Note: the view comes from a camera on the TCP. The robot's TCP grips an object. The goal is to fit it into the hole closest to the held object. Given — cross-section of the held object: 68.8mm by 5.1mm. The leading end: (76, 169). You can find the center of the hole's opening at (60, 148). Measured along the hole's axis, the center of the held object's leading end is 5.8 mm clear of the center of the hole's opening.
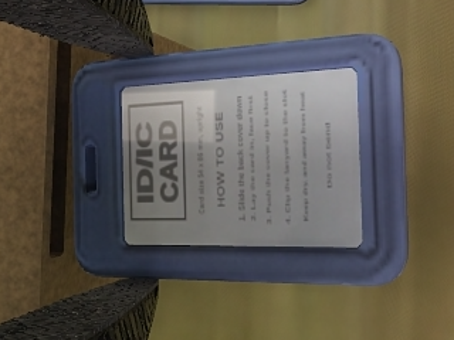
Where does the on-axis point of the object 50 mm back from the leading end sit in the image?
(209, 164)
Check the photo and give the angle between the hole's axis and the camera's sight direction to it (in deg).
57°
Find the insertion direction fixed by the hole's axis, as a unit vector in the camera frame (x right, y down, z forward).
[-0.99, -0.03, 0.11]
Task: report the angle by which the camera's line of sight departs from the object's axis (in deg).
46°
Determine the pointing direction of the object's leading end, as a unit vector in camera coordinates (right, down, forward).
[-0.95, 0.04, 0.31]
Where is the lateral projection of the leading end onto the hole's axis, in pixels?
(77, 148)
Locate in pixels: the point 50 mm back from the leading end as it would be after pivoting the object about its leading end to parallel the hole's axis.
(225, 175)
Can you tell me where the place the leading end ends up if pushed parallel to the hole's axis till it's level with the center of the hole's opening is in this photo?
(60, 168)
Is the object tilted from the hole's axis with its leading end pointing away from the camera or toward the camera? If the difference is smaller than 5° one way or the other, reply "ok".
away
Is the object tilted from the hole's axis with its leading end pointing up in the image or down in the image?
down
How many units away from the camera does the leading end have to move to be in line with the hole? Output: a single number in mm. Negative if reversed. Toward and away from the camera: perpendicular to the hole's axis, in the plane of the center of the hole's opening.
-0.4
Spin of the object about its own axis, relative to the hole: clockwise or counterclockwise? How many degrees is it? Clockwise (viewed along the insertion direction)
0°
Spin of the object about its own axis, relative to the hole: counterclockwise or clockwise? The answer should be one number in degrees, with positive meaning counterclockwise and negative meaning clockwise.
0
